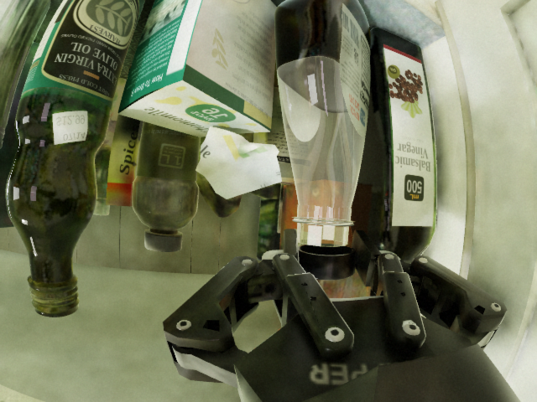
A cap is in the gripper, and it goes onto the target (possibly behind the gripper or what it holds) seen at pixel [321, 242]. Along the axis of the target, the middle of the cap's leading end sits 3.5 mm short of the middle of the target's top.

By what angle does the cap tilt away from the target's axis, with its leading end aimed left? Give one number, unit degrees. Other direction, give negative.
3

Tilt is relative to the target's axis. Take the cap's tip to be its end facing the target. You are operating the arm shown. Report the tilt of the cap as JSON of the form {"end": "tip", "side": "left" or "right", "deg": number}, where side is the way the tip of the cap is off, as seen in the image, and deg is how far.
{"end": "tip", "side": "left", "deg": 3}

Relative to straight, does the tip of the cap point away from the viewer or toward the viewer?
toward

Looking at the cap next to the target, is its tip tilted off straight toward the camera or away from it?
Its tip is tilted off toward the camera.

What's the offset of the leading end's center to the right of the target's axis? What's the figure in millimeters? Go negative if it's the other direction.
3.4

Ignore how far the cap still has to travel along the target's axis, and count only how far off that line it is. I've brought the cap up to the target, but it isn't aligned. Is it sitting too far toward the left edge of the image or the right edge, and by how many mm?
The right edge, 3.4 mm

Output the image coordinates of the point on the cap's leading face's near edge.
[326, 255]

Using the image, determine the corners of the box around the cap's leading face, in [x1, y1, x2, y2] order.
[296, 242, 355, 255]

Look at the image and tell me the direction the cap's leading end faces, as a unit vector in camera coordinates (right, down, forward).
[0.01, -1.00, -0.03]

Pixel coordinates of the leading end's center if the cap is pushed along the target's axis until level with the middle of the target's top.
[326, 243]

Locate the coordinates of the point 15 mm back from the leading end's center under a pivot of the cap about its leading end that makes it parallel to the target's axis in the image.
[323, 270]
